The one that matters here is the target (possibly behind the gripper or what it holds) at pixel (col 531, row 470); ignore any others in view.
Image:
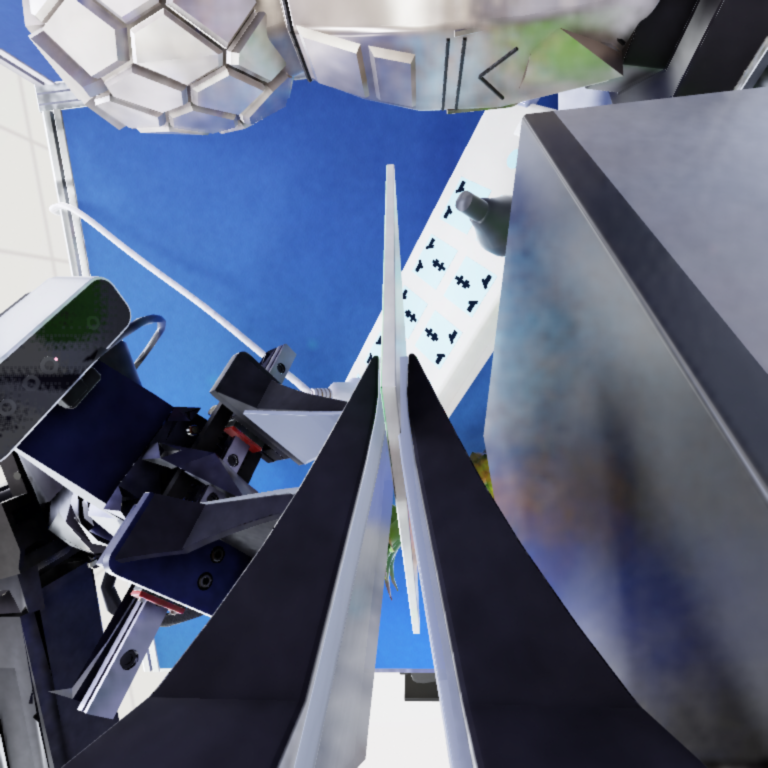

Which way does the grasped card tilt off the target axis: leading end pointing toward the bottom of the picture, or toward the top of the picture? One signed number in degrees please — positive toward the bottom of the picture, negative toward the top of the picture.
0
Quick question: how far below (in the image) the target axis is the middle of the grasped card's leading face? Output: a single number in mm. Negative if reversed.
-19.6
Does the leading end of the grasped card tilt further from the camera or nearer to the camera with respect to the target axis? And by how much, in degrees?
1° further
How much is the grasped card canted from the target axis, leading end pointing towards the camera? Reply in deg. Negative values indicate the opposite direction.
-1
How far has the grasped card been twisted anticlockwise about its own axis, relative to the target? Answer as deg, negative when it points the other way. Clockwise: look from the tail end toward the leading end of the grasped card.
3
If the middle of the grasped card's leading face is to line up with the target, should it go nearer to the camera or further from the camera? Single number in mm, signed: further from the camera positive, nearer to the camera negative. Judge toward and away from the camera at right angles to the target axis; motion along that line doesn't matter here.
-5.2
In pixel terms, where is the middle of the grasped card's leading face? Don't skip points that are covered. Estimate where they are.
(407, 412)
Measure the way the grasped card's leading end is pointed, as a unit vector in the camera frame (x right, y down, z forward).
[1.00, -0.05, -0.07]
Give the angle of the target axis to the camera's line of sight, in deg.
77
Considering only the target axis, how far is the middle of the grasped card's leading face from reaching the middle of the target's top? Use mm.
35.8 mm
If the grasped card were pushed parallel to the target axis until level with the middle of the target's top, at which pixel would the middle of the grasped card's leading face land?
(521, 406)
